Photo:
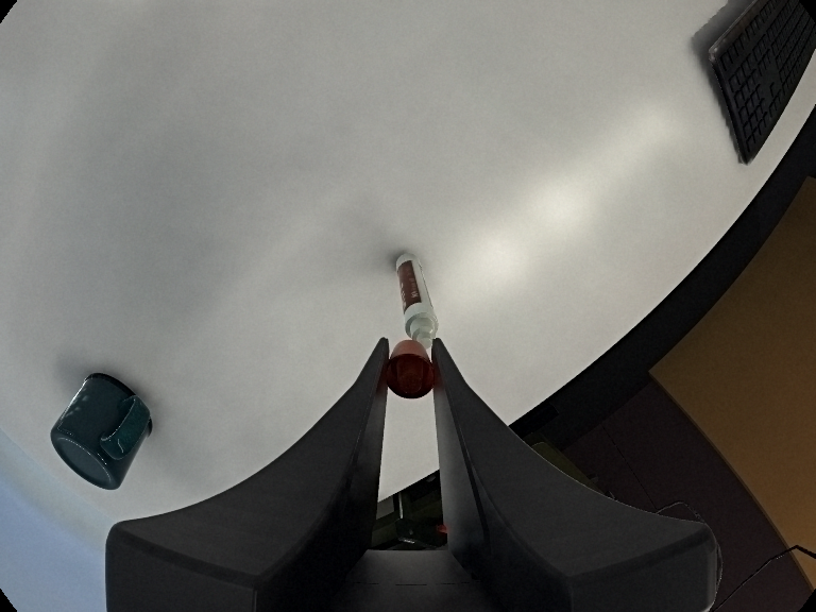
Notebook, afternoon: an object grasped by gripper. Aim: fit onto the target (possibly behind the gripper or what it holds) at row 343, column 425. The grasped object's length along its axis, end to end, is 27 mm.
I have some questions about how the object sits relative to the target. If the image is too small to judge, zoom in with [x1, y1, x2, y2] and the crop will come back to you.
[350, 300, 490, 440]
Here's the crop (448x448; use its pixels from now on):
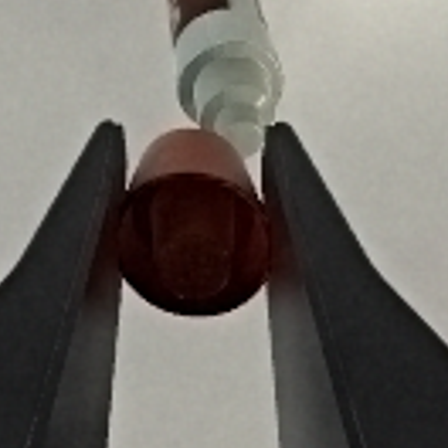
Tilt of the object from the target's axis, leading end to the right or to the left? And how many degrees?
7 deg right
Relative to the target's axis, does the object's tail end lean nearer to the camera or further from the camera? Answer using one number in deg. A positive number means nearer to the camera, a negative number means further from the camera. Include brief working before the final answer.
Leading end at (193, 178)
20 mm back along its center line: (183, 245)
If it were straight, that would be at (213, 276)
The difference has a component of 32.8 px nearer to the camera
At about 6.49 px/mm, that's 32.8 / 6.49 = 5.1 mm
Its tail end leans asin(5.1 / 20) = 15° that way, so its leading end points further from the camera
Answer: +15
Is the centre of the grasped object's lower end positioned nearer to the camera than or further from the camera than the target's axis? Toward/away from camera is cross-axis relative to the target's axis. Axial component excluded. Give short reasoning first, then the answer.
Leading end at (193, 178), target at (242, 141)
Gap along the axis ≈ 15.0 mm
Pushed straight on, it lands at (181, 118)
Its miss has a component of 36.9 px nearer to the camera
Scale that way ≈ 5.69 px/mm
Offset = 36.9 / 5.69 = 6.5 mm
Answer: Nearer
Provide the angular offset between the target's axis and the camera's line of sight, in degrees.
35
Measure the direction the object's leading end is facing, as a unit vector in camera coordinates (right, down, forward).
[0.06, -0.25, 0.97]
